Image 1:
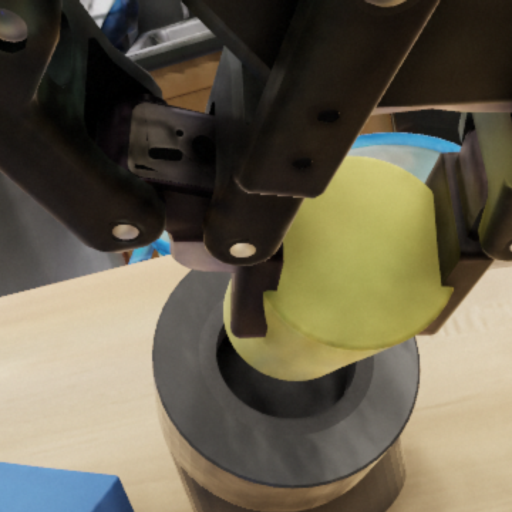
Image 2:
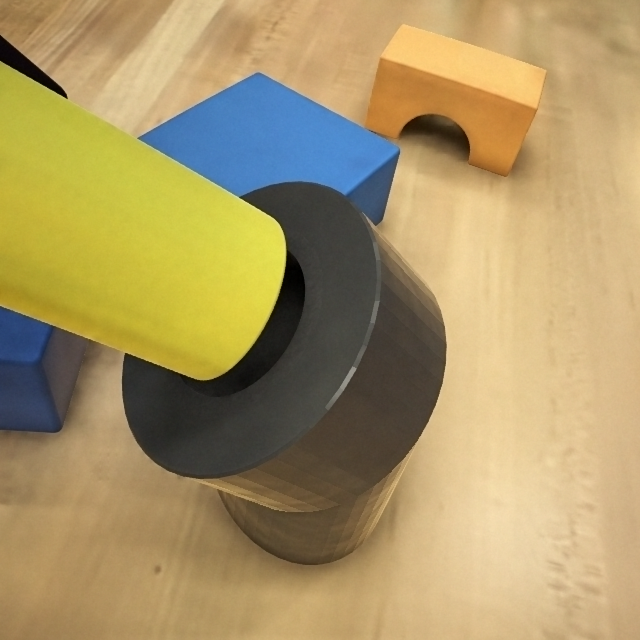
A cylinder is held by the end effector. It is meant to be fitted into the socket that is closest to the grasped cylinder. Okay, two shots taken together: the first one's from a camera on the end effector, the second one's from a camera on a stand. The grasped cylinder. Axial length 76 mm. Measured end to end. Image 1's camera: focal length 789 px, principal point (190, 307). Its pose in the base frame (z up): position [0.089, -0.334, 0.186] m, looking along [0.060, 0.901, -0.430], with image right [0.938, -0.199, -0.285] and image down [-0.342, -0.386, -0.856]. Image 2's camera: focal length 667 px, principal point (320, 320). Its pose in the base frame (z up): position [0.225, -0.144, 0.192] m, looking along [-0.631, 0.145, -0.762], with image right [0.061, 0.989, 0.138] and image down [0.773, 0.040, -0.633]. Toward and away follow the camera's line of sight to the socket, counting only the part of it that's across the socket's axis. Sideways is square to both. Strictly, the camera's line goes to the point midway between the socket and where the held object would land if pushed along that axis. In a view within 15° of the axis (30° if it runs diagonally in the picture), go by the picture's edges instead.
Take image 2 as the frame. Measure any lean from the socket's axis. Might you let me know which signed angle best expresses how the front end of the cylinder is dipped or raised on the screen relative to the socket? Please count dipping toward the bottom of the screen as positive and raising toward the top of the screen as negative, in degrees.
-8°

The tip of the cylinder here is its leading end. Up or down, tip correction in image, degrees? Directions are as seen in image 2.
Down 8°

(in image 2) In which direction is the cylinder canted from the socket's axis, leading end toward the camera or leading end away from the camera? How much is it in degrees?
12° toward

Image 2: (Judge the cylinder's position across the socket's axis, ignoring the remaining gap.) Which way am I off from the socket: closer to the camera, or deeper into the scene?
Closer to the camera.

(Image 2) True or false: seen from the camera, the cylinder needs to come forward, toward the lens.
False
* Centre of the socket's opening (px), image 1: (286, 353)
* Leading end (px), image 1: (292, 313)
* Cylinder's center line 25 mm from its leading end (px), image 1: (308, 297)
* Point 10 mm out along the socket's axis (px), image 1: (290, 340)
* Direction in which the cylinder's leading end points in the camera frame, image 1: [-0.03, 0.18, 0.98]
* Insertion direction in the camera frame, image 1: [-0.01, 0.42, 0.91]
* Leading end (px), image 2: (232, 297)
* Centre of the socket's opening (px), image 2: (236, 316)
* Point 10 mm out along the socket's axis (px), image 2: (208, 298)
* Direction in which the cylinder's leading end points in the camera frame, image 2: [0.73, 0.37, 0.57]
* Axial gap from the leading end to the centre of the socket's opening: 10.4 mm
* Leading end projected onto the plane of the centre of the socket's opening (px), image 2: (261, 317)
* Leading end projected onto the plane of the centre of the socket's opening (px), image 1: (287, 328)

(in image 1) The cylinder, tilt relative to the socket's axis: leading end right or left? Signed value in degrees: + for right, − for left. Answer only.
-6

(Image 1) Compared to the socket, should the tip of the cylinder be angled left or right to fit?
Right.
